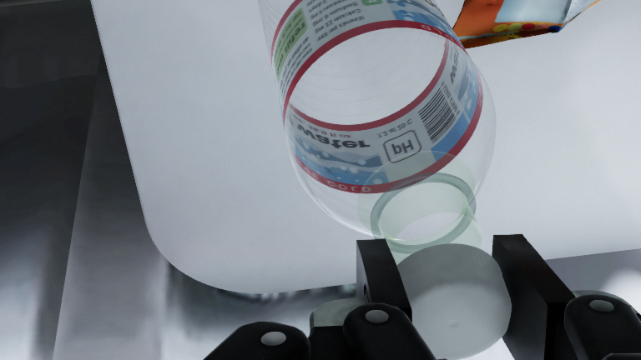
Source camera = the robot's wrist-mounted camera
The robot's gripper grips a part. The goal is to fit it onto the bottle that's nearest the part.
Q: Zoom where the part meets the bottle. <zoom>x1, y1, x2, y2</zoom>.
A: <zoom>310, 120, 550, 360</zoom>
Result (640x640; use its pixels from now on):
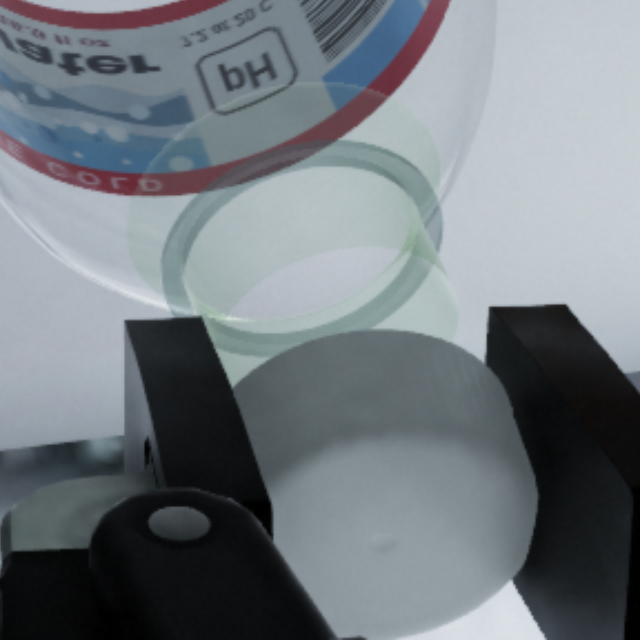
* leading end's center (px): (356, 447)
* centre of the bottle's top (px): (304, 259)
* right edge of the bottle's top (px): (442, 209)
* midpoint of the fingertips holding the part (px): (339, 407)
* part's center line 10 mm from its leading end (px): (379, 533)
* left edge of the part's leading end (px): (206, 492)
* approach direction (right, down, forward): [-0.15, -0.65, 0.74]
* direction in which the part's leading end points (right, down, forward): [-0.05, -0.59, 0.81]
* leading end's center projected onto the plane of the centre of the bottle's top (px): (283, 251)
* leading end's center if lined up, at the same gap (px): (378, 455)
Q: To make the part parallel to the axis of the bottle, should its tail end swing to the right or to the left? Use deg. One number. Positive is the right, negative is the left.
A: 4
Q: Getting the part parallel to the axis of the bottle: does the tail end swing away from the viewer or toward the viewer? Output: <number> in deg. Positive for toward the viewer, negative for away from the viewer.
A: -7
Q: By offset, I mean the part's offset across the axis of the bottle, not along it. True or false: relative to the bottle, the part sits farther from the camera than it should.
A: False
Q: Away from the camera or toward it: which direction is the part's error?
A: Toward the camera.
